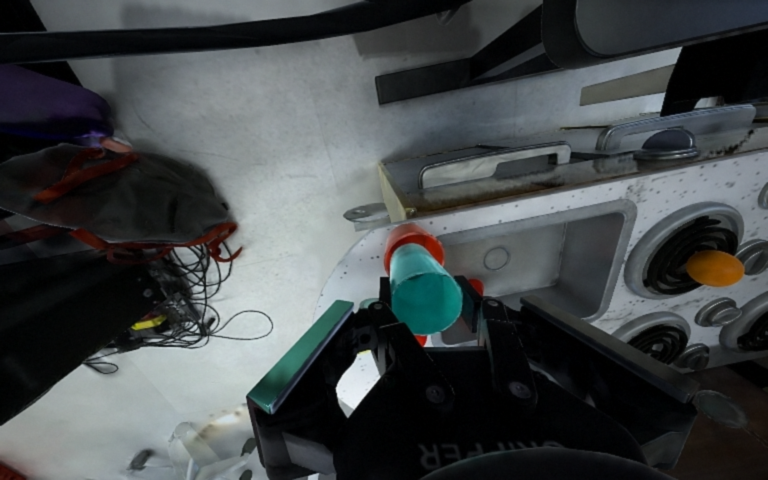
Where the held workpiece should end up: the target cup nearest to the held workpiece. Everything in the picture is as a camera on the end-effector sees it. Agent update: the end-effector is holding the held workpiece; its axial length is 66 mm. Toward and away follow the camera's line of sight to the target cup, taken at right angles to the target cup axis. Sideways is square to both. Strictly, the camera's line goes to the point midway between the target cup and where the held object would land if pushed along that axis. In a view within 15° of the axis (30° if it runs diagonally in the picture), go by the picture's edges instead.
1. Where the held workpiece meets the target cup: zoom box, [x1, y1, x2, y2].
[320, 210, 460, 350]
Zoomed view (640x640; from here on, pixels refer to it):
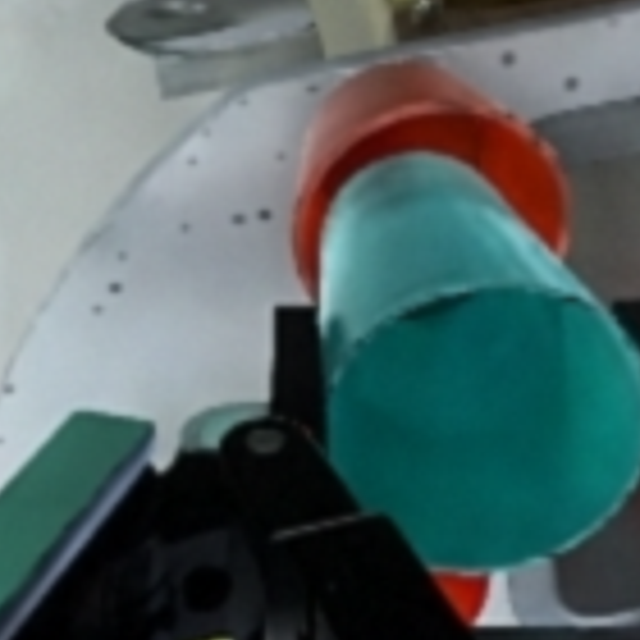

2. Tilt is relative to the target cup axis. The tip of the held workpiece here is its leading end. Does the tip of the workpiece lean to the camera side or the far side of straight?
It leans to the far side, by 5°.

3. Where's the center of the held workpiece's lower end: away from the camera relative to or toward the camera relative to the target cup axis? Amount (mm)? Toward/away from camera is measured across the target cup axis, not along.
Toward, 4.3 mm

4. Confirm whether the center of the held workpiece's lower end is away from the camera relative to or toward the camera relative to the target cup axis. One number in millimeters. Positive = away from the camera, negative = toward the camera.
-4.3

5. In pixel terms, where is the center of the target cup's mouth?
(434, 233)

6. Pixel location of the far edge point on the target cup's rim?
(473, 333)

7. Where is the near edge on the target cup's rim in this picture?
(390, 123)

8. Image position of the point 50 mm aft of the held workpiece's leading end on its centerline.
(463, 373)

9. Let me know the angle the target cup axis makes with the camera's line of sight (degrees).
32 degrees

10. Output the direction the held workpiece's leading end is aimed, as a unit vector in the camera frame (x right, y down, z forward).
[-0.05, -0.33, 0.94]

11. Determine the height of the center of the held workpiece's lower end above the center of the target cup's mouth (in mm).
5.1 mm

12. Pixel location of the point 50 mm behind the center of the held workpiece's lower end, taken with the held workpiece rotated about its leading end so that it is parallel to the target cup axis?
(474, 396)

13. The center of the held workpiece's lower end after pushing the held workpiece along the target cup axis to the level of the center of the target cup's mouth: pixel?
(408, 224)
